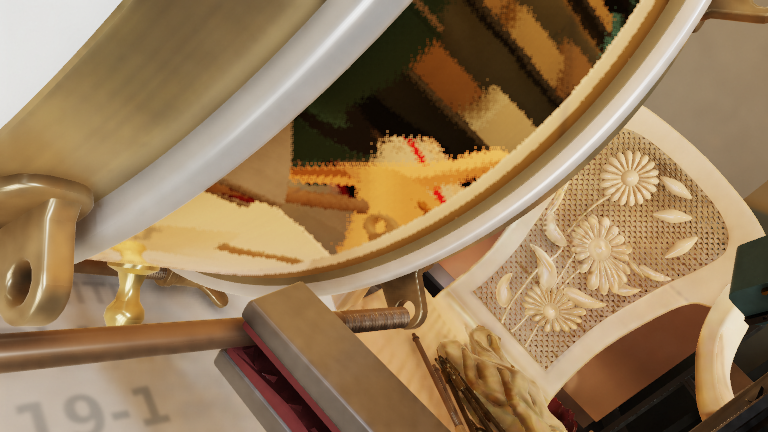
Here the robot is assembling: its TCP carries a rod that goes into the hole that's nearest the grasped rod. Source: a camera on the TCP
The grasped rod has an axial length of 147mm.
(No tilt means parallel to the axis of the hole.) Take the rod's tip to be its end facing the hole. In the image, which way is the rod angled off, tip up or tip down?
Tip up

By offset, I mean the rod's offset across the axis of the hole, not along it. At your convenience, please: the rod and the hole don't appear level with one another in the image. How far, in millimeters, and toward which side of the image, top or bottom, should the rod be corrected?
Toward the top, 2 mm

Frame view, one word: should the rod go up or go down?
up

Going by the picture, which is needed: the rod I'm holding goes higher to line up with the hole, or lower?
higher

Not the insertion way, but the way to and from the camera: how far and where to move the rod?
6 mm farther from the camera

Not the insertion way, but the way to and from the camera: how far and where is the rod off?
6 mm too close to the camera

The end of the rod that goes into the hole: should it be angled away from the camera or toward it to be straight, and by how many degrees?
Away from the camera, 13°

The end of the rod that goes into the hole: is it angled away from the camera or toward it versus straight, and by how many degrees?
Toward the camera, 13°

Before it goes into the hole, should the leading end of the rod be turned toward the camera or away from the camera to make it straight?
away
